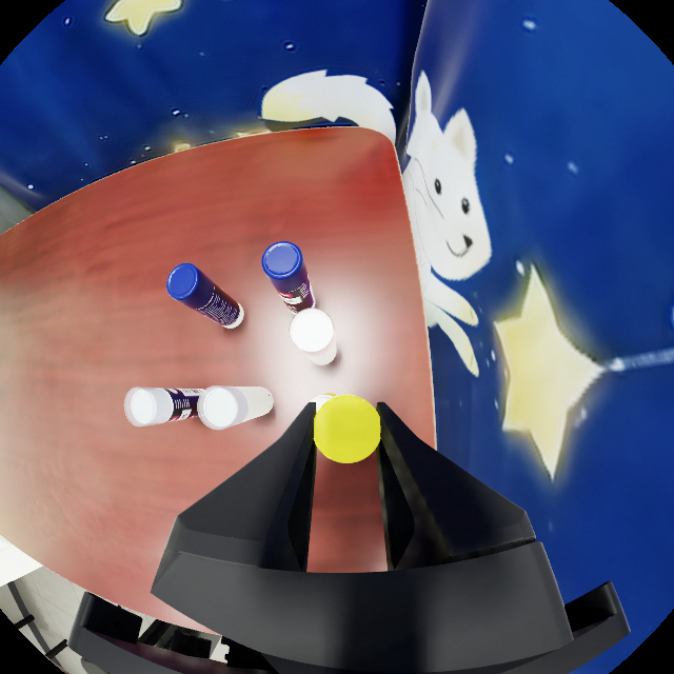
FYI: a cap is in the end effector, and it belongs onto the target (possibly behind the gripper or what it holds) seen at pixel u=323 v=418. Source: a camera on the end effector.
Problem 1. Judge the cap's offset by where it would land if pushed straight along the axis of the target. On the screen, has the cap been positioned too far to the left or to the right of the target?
It has been positioned too far to the right.

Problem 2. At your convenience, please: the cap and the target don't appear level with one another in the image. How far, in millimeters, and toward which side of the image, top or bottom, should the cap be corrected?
Toward the bottom, 1.7 mm

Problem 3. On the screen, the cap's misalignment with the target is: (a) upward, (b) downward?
(a) upward
